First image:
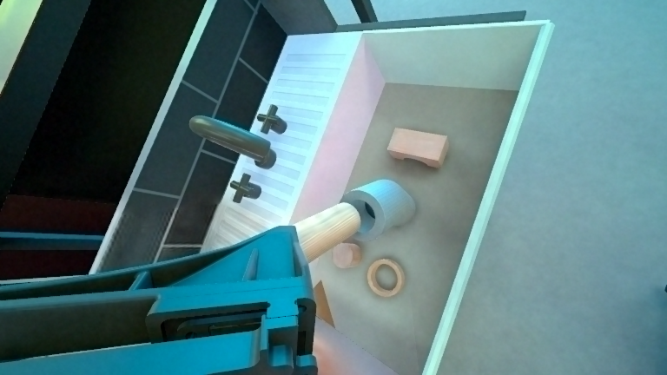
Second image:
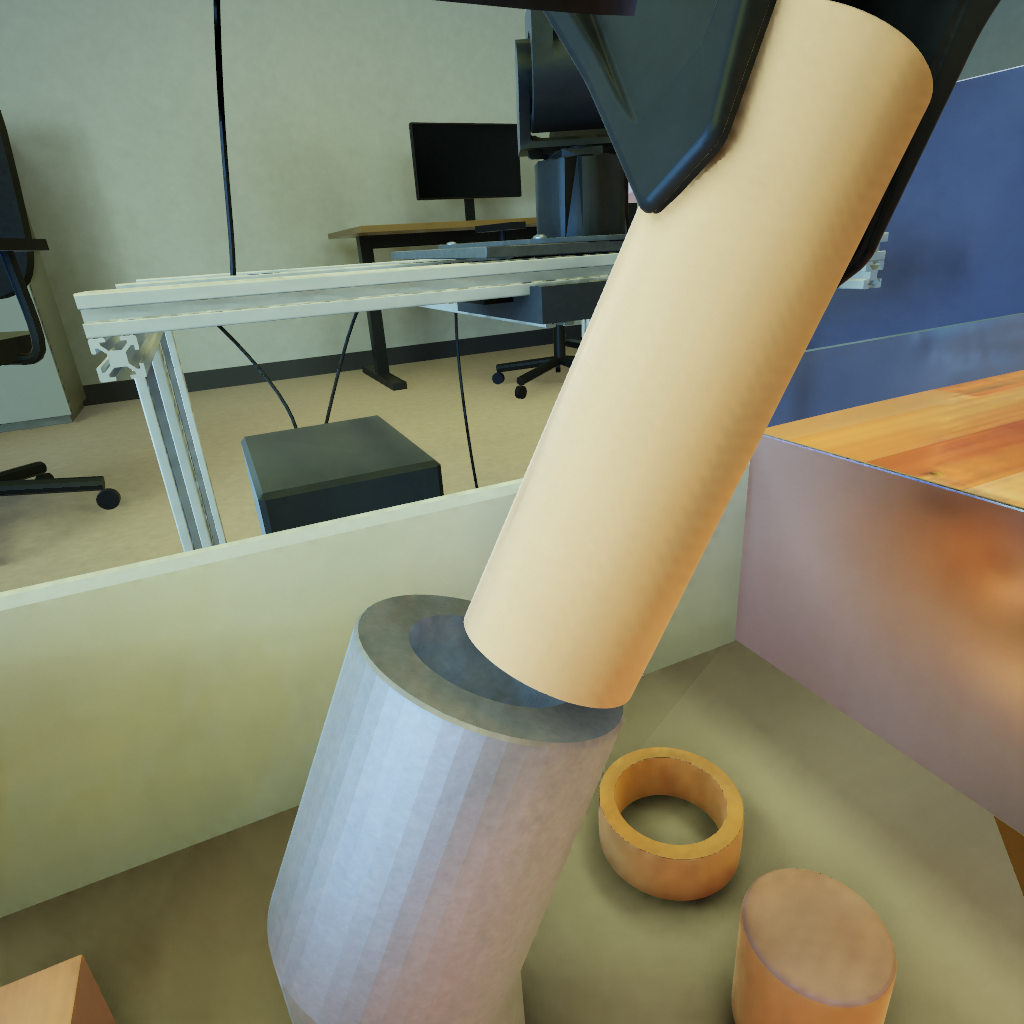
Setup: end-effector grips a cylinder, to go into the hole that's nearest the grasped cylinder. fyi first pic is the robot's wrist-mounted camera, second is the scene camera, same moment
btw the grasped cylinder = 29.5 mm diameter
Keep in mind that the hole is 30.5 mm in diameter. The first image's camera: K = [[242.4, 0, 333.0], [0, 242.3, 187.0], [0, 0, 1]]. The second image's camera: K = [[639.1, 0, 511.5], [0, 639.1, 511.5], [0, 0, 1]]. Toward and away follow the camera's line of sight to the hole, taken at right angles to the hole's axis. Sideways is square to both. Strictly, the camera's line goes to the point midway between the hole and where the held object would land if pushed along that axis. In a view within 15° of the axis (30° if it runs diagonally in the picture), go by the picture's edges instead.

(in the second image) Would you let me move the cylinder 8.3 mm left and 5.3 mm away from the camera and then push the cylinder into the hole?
Not yet. Tilt the cylinder's rear end 4° left, pivoting on its leading end. Then make that move, and guide it straight in.
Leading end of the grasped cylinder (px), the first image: (346, 218)
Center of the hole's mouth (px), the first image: (359, 216)
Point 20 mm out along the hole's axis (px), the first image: (348, 222)
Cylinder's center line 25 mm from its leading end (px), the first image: (329, 227)
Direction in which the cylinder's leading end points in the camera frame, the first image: [0.61, -0.22, 0.76]
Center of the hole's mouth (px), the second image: (493, 656)
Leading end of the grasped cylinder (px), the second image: (548, 651)
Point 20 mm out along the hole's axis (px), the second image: (530, 551)
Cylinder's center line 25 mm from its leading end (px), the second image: (611, 513)
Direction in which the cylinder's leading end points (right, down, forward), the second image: [-0.38, 0.90, 0.21]
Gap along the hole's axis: 6.6 mm
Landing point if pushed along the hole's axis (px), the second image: (534, 686)
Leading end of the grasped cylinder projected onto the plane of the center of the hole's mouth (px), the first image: (350, 216)
